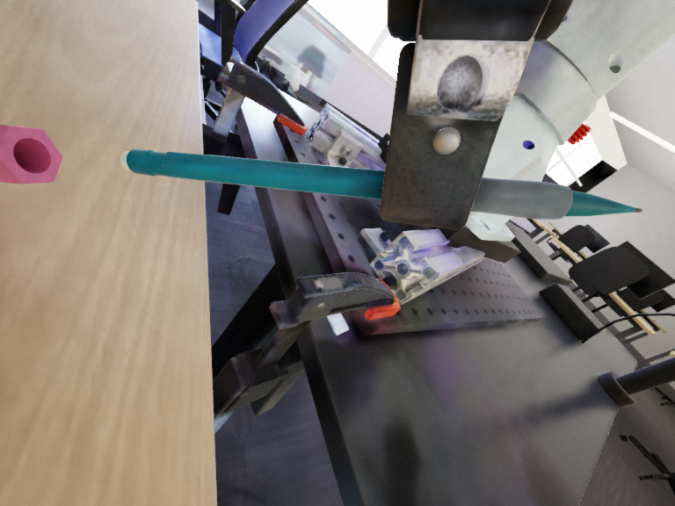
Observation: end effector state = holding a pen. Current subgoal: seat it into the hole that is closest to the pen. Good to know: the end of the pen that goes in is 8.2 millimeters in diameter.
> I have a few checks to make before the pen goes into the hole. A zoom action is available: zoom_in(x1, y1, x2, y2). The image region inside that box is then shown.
zoom_in(0, 20, 270, 290)
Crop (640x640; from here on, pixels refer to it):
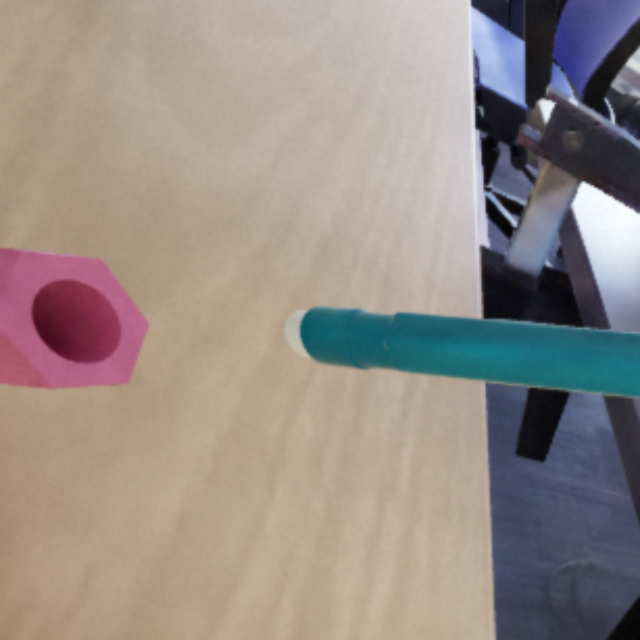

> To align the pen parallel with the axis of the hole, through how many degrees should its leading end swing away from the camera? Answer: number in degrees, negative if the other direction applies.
-8

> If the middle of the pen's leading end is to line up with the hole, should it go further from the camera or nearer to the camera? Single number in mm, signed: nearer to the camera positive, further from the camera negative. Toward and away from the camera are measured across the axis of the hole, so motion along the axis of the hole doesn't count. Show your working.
Leading end at (302, 333), hole at (79, 322)
Gap along the axis ≈ 34.1 mm
Pushed straight in, it lands at (74, 311)
Its miss has a component of 2.4 px nearer to the camera
Scale that way ≈ 7.63 px/mm
Offset = 2.4 / 7.63 = 0.3 mm
Final answer: -0.3

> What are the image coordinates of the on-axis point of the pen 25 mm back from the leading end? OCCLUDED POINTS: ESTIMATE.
(457, 349)

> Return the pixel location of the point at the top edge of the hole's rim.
(72, 279)

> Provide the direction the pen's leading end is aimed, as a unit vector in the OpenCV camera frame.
[-0.98, -0.14, 0.17]

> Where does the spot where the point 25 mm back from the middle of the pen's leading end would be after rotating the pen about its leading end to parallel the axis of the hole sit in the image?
(472, 350)
